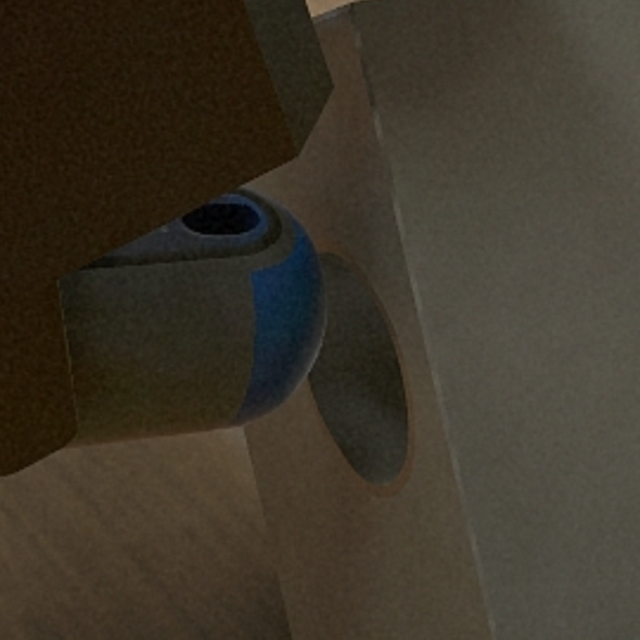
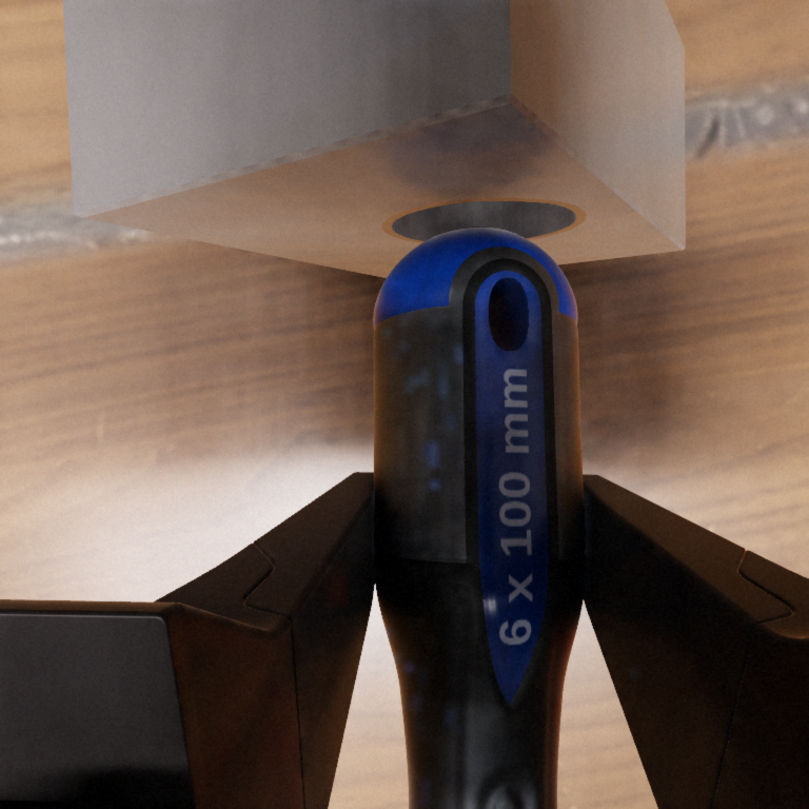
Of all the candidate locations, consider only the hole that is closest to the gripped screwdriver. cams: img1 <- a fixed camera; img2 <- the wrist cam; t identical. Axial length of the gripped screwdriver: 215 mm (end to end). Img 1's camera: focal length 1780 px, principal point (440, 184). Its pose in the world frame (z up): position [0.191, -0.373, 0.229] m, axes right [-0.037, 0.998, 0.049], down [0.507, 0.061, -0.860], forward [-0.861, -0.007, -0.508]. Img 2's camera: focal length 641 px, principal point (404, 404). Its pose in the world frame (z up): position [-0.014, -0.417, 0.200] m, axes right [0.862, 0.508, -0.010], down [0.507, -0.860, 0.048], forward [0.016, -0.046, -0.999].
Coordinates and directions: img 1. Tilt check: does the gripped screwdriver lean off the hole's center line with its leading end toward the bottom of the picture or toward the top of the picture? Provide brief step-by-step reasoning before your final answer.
Leading end at (308, 295)
20 mm back along its center line: (175, 308)
If it were straight, that would be at (175, 332)
The difference has a component of 22.4 px toward the top of the picture
At about 7.41 px/mm, that's 22.4 / 7.41 = 3.0 mm
Its tail end leans asin(3.0 / 20) = 9° that way, so its leading end points toward the bottom of the picture
Answer: Down

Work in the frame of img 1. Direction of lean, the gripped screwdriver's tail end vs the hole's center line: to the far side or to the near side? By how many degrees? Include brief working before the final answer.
If it were straight, the gripped screwdriver would be seen about 68° from end-on
It's seen about 63° from end-on
Its tail end leans 68 - 63 = 5° to the near side, so its leading end points to the far side
Answer: 5° to the near side

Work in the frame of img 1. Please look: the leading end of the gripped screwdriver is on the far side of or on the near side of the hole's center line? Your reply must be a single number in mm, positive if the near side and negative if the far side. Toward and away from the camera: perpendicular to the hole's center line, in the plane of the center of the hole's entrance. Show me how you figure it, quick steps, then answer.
Img 1: leading end at (308, 295), hole at (350, 368)
Img 2: leading end at (472, 240), hole at (482, 225)
Let g be the gap along the axis, d the offset away from img 1's camera, and s the offset downward in img 1
s ≈ -11.6 mm
In img 1 it looks 2.8 mm out along the axis: 0.92 g + 0.38 d + 0.01 s = 2.8
In img 2 it looks -1.7 mm across the axis (right is positive): -0.85 d + 0.53 s = -1.7
Solving: g = 5.3 mm, d = -5.2 mm
Answer: 5.2
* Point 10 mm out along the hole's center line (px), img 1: (287, 387)
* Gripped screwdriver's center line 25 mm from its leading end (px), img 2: (475, 383)
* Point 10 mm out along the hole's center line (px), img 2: (483, 277)
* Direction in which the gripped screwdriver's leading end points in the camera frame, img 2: [0.00, -0.99, 0.13]
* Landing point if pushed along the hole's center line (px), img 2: (472, 208)
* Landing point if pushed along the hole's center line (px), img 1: (341, 286)

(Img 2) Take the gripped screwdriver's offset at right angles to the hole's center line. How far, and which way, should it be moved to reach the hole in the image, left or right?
1.8 mm right
